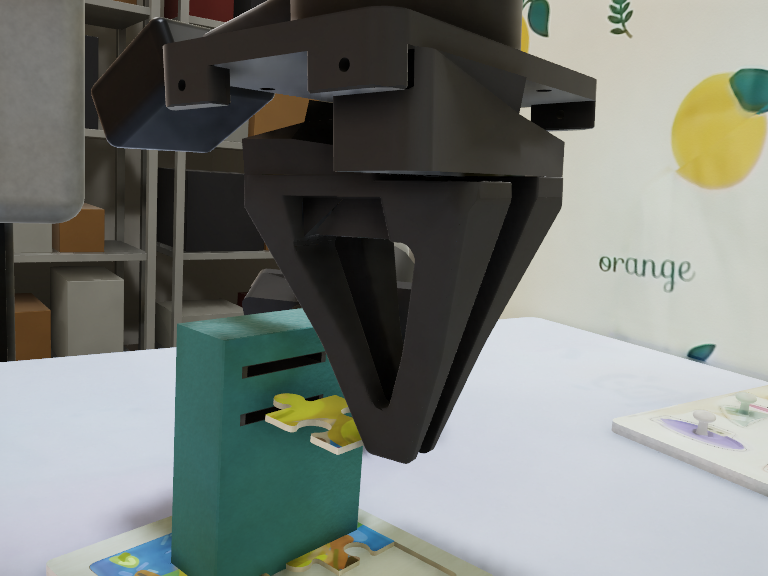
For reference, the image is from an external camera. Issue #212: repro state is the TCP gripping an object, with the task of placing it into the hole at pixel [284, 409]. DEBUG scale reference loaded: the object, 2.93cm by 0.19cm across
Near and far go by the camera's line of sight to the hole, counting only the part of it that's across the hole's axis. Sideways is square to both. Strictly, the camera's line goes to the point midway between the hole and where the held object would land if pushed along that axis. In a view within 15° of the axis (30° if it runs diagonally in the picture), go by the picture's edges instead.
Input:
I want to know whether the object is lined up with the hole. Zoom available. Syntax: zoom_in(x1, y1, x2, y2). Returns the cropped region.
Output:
zoom_in(150, 260, 400, 510)
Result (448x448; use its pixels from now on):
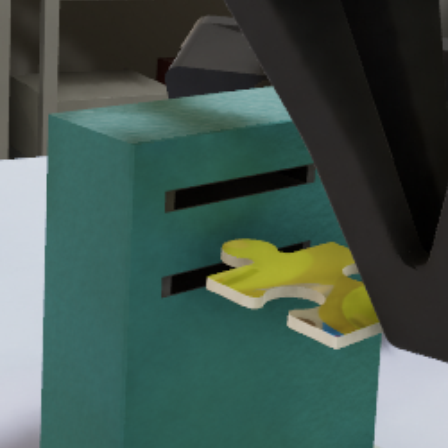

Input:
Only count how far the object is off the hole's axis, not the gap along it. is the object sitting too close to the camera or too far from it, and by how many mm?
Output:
too close to the camera, 8.0 mm
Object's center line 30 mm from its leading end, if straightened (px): (350, 296)
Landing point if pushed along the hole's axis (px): (217, 240)

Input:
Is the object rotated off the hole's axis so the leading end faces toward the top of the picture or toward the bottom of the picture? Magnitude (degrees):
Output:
Up, 0.4°
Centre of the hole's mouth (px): (240, 267)
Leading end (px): (230, 246)
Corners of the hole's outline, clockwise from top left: (171, 276), (303, 242), (302, 259), (170, 294)

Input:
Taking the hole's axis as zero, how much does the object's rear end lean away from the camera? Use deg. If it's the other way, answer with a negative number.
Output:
3.3

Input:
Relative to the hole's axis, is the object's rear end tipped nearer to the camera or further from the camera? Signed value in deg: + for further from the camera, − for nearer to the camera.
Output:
3.3
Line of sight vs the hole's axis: 44.3°
